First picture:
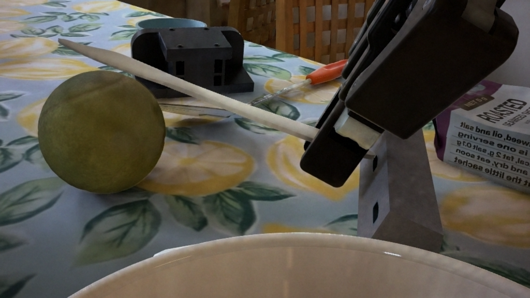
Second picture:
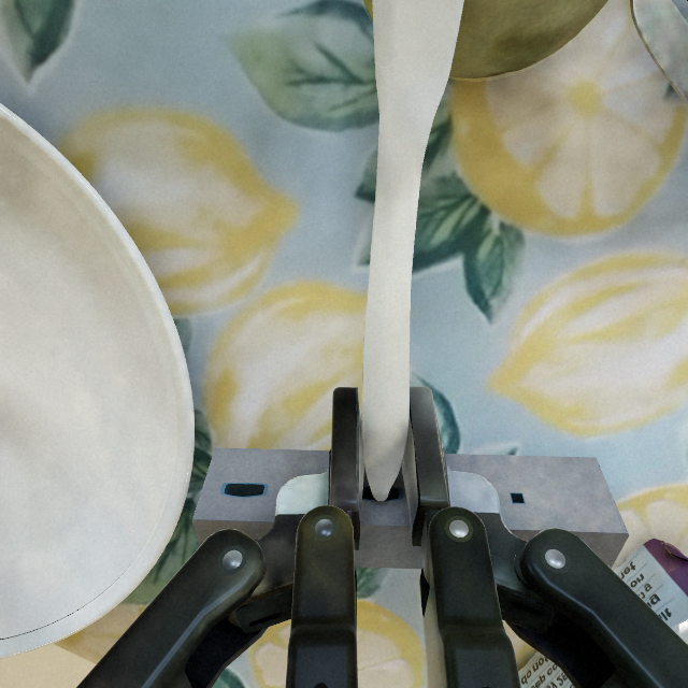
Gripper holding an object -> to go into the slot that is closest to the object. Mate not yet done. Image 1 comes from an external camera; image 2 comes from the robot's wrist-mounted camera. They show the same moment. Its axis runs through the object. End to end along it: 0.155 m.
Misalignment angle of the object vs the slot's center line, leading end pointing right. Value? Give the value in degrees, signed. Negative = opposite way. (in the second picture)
-0.8
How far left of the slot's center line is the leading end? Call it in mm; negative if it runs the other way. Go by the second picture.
-0.3
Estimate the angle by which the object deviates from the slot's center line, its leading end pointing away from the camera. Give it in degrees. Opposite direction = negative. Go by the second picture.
-5.2
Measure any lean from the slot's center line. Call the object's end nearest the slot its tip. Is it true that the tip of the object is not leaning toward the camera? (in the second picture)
No
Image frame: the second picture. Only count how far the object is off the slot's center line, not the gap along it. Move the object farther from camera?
Yes
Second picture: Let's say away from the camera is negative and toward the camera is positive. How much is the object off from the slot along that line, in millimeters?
+2.6 mm
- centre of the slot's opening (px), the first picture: [375, 162]
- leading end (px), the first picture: [374, 156]
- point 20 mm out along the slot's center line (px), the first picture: [335, 144]
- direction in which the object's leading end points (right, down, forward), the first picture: [0.94, 0.35, -0.03]
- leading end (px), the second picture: [380, 497]
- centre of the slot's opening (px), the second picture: [379, 494]
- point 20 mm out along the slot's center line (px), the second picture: [381, 447]
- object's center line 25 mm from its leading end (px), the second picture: [384, 431]
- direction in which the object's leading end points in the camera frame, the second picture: [-0.01, 0.85, 0.53]
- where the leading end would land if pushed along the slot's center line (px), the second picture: [380, 501]
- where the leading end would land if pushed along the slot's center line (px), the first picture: [377, 158]
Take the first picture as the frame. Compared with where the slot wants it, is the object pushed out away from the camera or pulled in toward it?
Pulled in
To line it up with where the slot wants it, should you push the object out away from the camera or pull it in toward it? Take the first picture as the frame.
Push out
